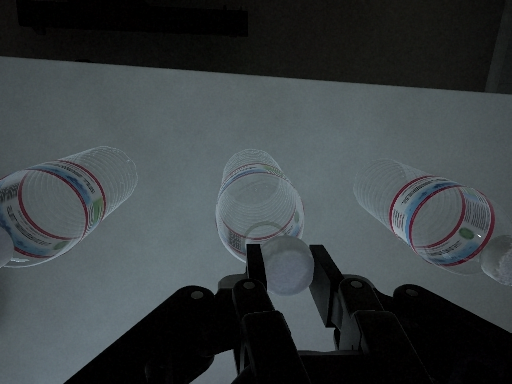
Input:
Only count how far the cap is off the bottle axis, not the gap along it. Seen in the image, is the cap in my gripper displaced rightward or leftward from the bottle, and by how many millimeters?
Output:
Rightward, 7.4 mm
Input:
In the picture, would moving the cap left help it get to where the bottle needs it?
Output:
Yes
